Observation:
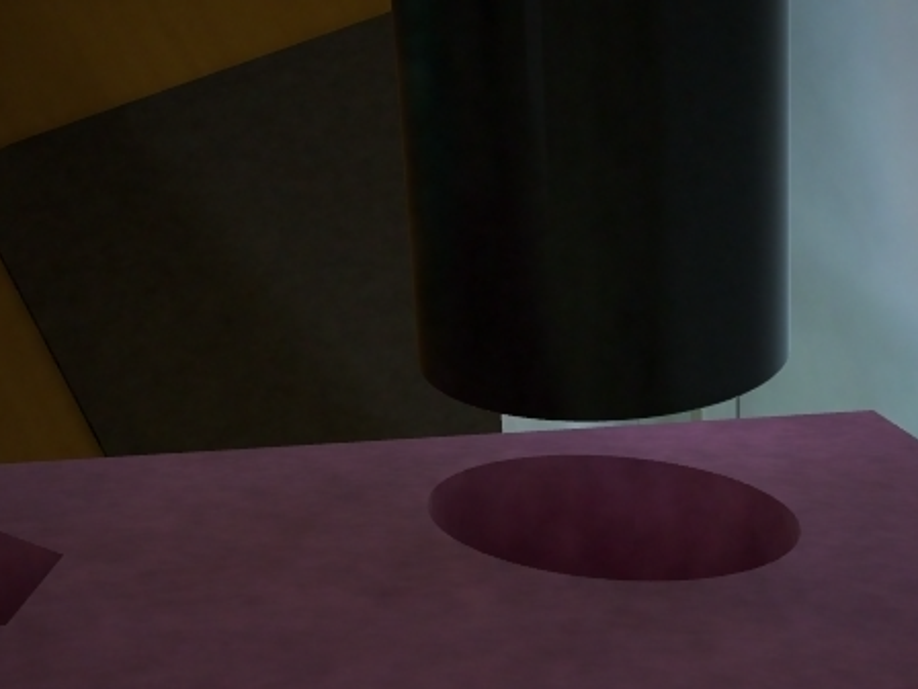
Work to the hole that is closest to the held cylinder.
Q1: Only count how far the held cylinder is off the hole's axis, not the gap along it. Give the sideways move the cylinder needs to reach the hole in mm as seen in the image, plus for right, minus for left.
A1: +2 mm
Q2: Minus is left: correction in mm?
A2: 2 mm
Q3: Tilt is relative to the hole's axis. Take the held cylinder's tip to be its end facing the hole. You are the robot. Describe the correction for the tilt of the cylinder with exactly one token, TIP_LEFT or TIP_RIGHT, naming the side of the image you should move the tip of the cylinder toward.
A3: TIP_LEFT
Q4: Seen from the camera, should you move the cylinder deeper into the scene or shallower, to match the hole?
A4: Deeper
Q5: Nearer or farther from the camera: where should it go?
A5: farther
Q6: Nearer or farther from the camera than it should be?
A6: nearer
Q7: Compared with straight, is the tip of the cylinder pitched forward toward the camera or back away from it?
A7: The tip is pitched back away from the camera.
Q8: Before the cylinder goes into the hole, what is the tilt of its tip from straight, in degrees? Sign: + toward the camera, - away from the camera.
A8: -4°
